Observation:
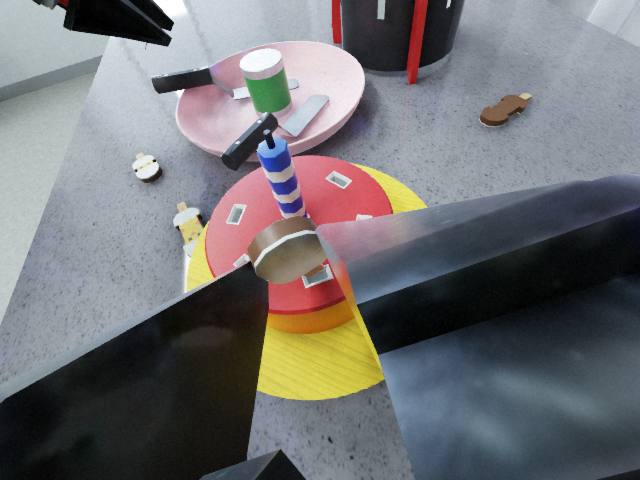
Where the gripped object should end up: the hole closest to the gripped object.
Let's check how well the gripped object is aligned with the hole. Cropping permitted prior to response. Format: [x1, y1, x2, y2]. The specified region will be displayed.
[260, 220, 360, 320]
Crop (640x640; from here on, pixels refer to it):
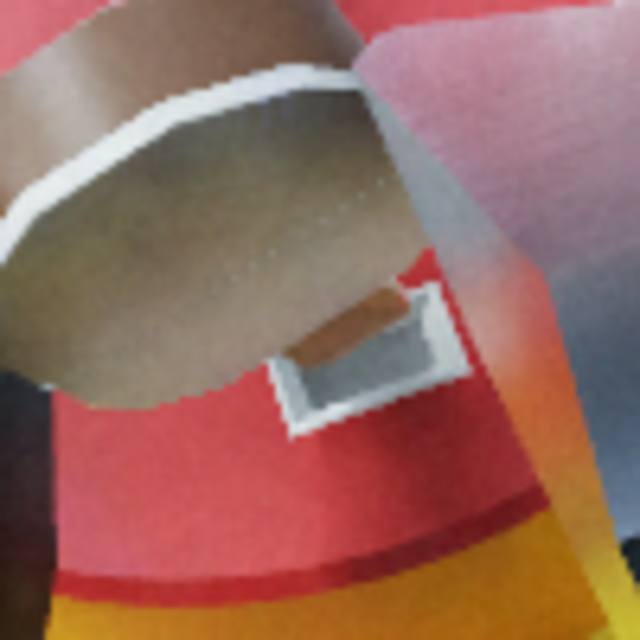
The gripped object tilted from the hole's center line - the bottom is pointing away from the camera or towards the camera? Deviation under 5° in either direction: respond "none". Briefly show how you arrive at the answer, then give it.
Bottom at (364, 333)
30 mm back along its center line: (213, 217)
If it were straight, that would be at (297, 114)
The difference has a component of 64.5 px towards the camera
At about 14.28 px/mm, that's 64.5 / 14.28 = 4.5 mm
Its top leans asin(4.5 / 30) = 9° that way, so its bottom points away from the camera
Answer: away
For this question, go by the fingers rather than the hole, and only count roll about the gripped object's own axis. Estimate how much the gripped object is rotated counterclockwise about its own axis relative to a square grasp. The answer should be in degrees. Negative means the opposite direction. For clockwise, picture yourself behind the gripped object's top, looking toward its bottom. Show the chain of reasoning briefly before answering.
Across its bottom, its midline runs from (318, 363) to (410, 304)
Square in the fingers, that would run from (315, 354) to (414, 313)
So it's rolled about 11° counterclockwise
Answer: 11
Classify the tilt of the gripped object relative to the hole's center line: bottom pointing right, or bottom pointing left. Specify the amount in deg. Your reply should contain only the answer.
right, 12°
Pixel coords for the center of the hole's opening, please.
(364, 358)
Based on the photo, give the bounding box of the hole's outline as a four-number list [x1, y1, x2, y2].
[278, 298, 452, 419]
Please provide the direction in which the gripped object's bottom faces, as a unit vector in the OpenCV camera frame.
[0.28, 0.33, 0.90]
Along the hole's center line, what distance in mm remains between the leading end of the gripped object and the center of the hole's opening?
2.7 mm
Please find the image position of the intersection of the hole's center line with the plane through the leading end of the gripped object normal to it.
(359, 342)
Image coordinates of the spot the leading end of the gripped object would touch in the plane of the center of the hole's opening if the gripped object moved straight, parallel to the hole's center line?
(369, 349)
